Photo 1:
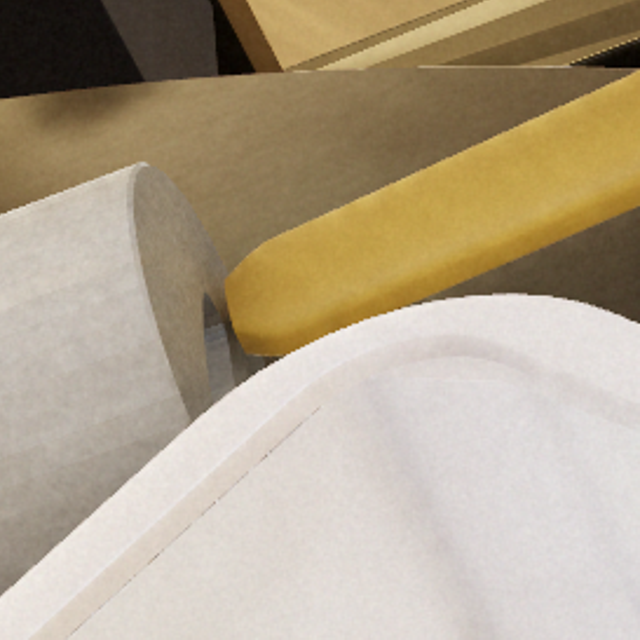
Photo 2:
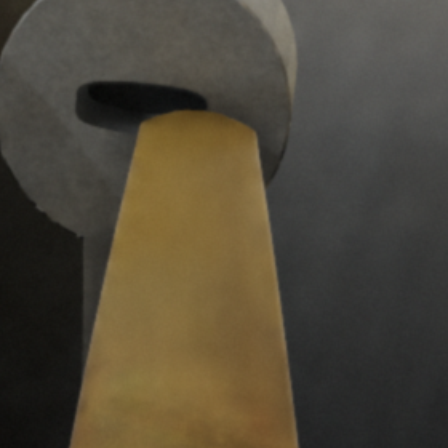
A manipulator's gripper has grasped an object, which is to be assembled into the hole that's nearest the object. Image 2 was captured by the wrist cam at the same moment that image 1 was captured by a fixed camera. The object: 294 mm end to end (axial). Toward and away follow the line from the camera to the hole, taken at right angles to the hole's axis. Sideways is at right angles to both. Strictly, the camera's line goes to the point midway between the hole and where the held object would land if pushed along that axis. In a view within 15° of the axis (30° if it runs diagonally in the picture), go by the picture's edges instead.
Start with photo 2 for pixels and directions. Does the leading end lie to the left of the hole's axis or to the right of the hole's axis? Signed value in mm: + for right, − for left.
+10.3

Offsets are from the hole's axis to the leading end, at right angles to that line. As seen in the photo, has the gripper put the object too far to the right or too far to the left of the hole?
It has put it too far to the right.

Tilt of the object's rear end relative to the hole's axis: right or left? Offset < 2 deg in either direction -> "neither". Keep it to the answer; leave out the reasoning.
Right

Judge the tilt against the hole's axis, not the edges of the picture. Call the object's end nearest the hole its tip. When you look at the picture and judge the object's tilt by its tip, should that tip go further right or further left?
The tip should go further right.

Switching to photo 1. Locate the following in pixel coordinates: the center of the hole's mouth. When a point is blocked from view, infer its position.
(219, 364)

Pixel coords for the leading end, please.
(235, 317)

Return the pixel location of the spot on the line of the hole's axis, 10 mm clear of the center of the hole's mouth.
(296, 337)

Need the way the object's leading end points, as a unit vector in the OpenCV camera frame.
[-0.90, 0.38, 0.21]

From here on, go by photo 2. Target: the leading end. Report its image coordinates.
(197, 127)

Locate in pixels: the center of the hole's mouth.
(141, 109)

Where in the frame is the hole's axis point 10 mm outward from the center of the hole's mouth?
(133, 125)

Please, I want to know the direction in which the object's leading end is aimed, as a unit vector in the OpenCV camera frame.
[-0.05, -0.15, 0.99]

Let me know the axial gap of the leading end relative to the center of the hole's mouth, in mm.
1.9 mm

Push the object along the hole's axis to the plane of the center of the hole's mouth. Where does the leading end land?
(198, 124)

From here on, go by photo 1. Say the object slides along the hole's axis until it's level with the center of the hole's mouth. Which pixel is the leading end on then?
(220, 322)

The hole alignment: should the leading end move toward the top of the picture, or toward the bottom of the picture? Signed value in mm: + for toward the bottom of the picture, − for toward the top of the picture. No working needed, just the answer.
+4.8

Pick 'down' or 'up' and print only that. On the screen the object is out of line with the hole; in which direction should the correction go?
down
